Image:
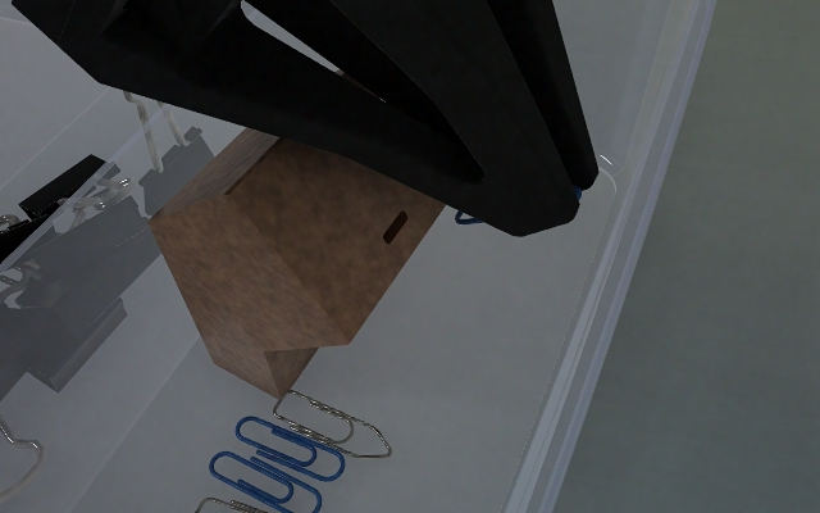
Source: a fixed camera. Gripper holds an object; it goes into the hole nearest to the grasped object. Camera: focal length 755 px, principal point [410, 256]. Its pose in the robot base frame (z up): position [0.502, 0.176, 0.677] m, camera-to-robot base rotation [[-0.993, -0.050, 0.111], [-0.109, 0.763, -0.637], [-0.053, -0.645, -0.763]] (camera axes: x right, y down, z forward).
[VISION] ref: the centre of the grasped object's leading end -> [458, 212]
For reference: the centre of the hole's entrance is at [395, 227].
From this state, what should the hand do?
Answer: Swing the object's back end 3° toward the top of the picture and 4° further from the camera, pivoting on its leading end. Shift the object 0.6 mm nearer to the camera. Then slide it straight in.

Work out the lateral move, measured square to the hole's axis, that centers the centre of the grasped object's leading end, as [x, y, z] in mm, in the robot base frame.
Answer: [0.4, 0.4, 0.3]

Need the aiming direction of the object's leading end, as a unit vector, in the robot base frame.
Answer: [0.74, -0.36, -0.57]

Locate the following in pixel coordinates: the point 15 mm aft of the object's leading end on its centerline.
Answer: [519, 203]

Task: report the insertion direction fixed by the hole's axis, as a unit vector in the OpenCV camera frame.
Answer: [-0.71, 0.13, 0.69]

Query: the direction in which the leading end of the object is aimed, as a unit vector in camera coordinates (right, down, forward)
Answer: [-0.66, 0.06, 0.74]

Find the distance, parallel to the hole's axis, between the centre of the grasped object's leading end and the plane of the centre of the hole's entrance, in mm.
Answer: 16.6 mm

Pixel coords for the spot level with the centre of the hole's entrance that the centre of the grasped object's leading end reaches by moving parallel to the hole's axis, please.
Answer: [397, 226]

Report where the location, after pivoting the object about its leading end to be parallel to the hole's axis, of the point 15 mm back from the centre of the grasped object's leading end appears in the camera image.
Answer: [522, 198]
